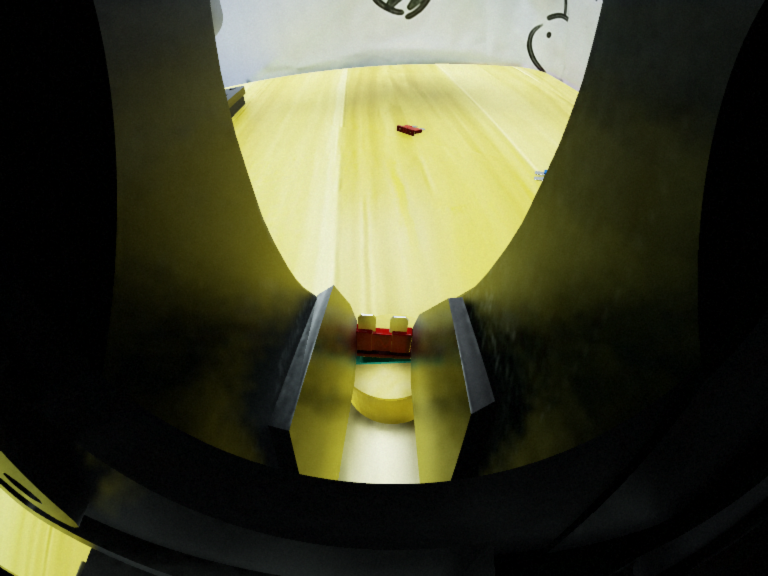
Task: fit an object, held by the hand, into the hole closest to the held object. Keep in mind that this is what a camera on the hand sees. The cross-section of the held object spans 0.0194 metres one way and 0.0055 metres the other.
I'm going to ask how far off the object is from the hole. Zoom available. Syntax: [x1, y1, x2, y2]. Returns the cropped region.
[290, 240, 430, 380]
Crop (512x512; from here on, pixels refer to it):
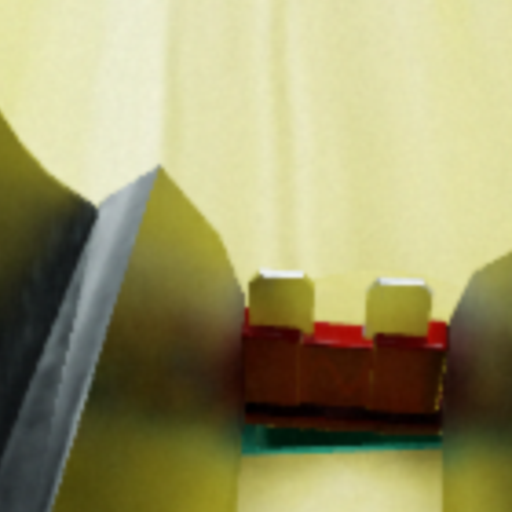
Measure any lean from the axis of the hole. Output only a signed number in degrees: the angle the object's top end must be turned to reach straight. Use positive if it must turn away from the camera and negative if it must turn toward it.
4
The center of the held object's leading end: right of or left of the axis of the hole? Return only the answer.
left
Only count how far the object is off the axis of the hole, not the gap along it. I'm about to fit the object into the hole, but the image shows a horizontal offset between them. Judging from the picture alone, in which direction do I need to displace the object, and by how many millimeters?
Right, 3.2 mm.
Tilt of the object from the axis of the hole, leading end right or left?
left
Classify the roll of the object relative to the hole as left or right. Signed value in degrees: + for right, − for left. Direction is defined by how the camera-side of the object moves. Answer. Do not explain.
-4
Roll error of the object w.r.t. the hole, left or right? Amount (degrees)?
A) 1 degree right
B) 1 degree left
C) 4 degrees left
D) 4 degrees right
C
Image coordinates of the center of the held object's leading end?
(333, 405)
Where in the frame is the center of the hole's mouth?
(370, 413)
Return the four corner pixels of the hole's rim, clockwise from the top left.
(257, 386), (482, 377), (488, 440), (254, 449)
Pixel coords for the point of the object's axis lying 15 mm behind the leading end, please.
(339, 310)
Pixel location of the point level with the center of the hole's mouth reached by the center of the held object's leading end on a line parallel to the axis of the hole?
(334, 417)
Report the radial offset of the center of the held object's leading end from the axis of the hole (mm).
3.2 mm
